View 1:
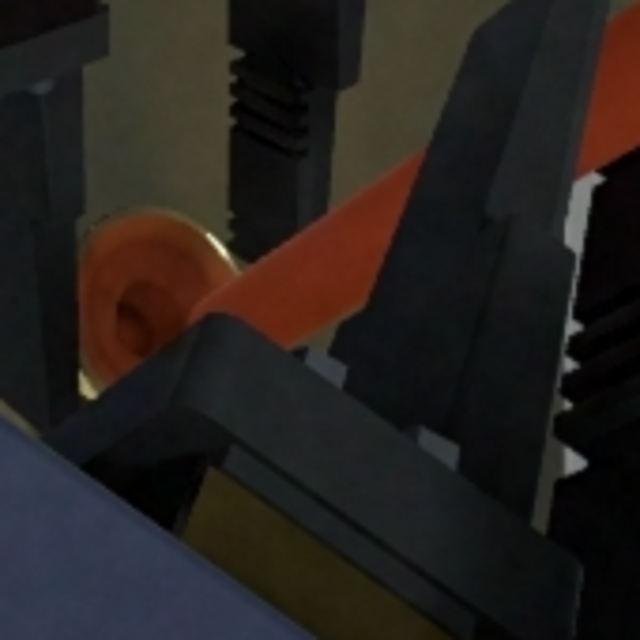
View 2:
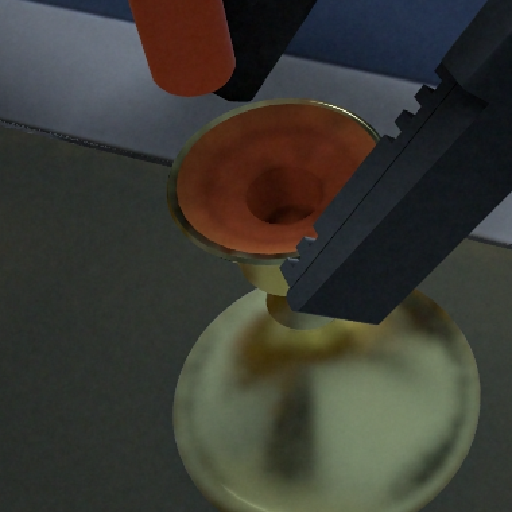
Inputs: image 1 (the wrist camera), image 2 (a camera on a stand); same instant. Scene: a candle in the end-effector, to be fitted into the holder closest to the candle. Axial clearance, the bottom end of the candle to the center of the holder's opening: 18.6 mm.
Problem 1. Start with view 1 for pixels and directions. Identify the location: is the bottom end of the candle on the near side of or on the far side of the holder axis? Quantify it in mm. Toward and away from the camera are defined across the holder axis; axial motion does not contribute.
5.4 mm to the near side
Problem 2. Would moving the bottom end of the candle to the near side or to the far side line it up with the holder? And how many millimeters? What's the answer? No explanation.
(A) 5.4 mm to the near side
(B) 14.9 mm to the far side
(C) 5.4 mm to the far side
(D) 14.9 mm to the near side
C
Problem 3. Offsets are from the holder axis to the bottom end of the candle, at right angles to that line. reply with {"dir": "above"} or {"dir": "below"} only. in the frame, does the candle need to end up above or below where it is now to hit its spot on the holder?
{"dir": "above"}
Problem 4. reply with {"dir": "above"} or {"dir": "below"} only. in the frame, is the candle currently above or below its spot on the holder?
{"dir": "below"}
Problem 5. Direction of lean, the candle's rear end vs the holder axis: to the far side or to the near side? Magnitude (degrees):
2 degrees to the near side
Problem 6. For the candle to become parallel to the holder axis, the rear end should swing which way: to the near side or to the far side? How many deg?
2 degrees to the far side
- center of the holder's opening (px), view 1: [163, 311]
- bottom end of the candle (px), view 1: [220, 337]
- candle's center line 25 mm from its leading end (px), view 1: [306, 283]
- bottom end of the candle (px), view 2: [195, 73]
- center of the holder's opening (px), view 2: [279, 172]
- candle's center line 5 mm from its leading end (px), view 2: [187, 42]
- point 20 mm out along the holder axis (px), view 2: [257, 70]
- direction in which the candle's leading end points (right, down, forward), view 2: [0.02, 0.63, 0.78]
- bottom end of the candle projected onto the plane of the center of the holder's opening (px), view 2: [222, 167]
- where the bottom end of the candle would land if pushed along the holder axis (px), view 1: [161, 371]
